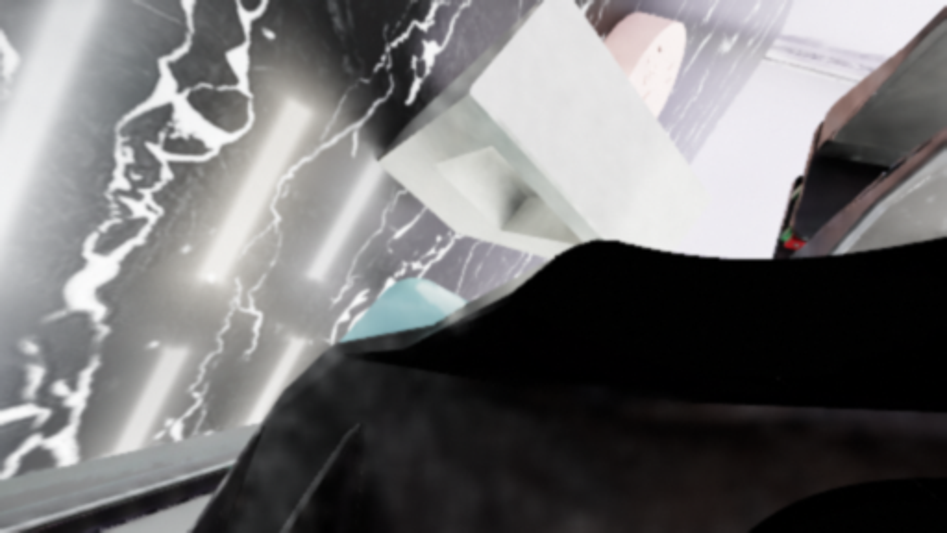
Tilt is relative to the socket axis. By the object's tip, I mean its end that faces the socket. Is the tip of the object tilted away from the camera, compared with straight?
Yes

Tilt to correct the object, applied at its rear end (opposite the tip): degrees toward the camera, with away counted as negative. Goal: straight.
-5°

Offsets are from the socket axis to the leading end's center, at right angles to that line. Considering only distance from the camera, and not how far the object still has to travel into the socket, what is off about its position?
It is too close to the camera

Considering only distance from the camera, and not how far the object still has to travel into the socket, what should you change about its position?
Move it farther from the camera

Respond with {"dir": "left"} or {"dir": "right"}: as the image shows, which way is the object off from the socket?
{"dir": "right"}

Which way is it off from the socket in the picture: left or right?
Right
